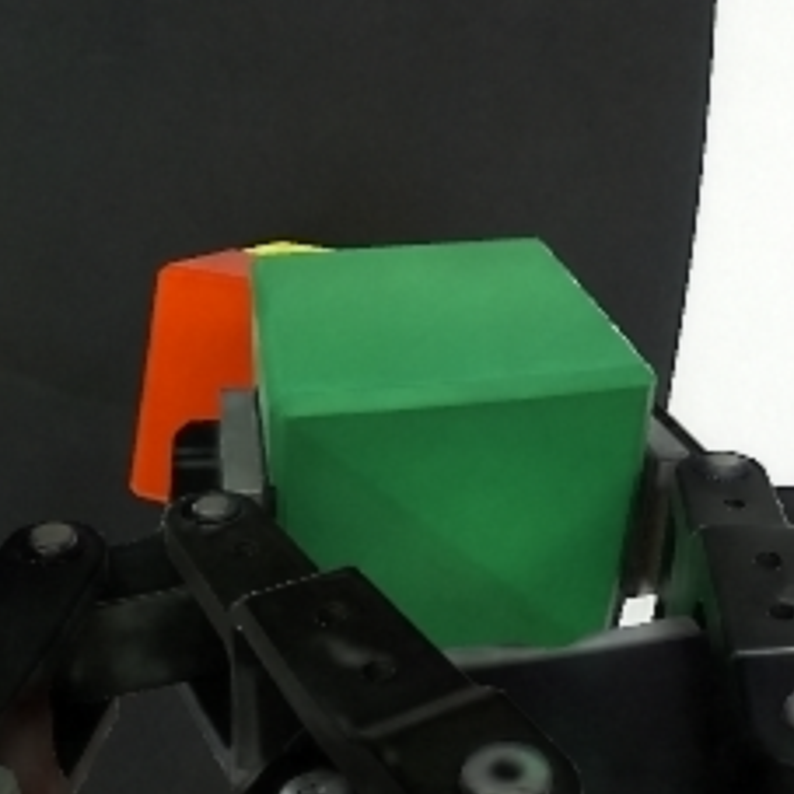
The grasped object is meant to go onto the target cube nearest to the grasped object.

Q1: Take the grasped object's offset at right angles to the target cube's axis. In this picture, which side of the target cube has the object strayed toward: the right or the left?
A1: It has strayed toward the right.

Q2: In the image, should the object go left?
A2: Yes

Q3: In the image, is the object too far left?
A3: No

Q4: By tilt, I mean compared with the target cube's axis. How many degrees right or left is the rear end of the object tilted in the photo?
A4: 18° right.

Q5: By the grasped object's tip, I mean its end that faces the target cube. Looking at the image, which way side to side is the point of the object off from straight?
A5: Left

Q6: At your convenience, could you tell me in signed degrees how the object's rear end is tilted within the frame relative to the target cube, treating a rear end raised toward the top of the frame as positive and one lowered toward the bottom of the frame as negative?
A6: -18°

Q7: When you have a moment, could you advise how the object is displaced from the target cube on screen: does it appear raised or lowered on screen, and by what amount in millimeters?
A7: Raised, 10.6 mm

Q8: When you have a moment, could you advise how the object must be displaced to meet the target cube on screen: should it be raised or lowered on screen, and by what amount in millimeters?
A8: Lowered, 10.6 mm

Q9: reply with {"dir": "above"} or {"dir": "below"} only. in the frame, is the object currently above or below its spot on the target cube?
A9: {"dir": "above"}

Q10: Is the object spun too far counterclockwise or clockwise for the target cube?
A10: Counterclockwise

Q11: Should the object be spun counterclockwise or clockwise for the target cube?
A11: Clockwise

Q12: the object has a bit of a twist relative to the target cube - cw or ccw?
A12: ccw
